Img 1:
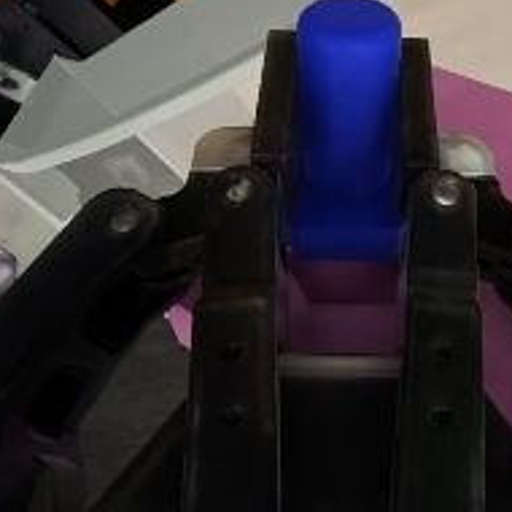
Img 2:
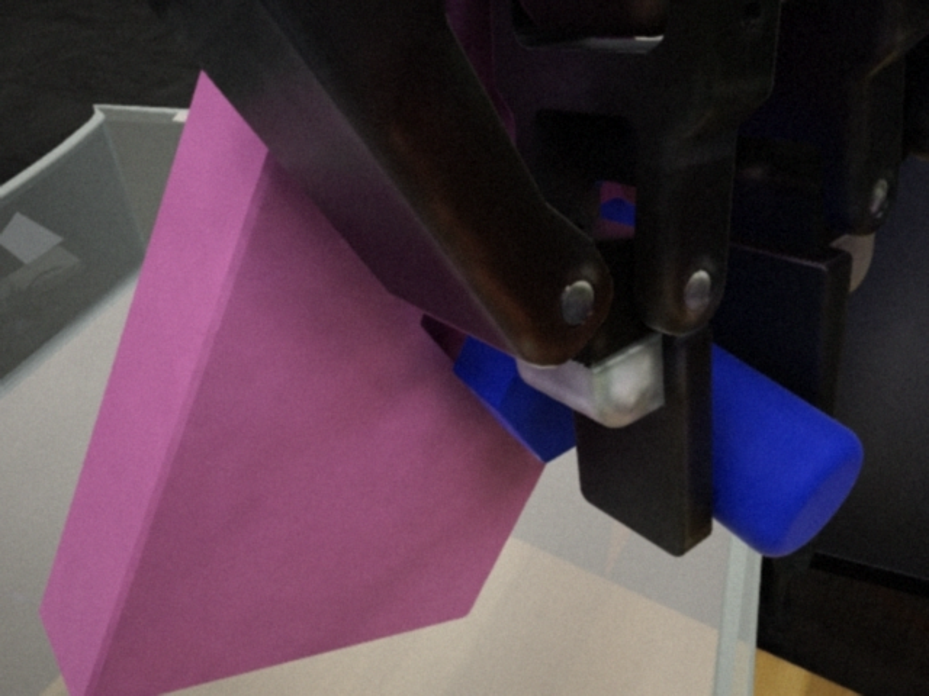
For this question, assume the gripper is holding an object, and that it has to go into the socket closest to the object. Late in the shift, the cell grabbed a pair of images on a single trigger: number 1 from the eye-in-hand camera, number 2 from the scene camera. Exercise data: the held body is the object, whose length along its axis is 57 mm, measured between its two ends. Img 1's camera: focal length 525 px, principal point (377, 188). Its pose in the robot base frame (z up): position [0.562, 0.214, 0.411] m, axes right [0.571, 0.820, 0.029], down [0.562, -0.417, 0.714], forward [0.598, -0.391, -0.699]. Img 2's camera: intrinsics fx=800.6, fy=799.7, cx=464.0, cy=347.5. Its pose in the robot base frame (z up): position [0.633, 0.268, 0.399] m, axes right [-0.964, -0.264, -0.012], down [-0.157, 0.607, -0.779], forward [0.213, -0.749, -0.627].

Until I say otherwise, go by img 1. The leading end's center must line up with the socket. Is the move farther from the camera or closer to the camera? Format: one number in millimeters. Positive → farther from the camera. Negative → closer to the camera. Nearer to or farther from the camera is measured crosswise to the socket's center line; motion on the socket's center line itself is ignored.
-10.7
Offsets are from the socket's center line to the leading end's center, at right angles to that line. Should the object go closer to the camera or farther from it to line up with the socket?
Closer
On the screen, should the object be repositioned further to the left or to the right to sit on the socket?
It should be repositioned further to the right.
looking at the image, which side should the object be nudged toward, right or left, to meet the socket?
right
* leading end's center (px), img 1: (347, 200)
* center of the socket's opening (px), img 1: (361, 234)
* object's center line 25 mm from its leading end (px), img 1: (348, 132)
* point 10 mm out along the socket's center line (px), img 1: (362, 209)
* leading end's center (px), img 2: (557, 317)
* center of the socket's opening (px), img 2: (537, 272)
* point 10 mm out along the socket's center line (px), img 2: (575, 297)
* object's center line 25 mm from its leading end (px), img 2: (656, 388)
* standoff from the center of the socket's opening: 1.8 mm
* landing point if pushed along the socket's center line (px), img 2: (550, 312)
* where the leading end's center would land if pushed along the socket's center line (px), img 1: (347, 205)
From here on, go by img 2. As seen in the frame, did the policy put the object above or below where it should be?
Below
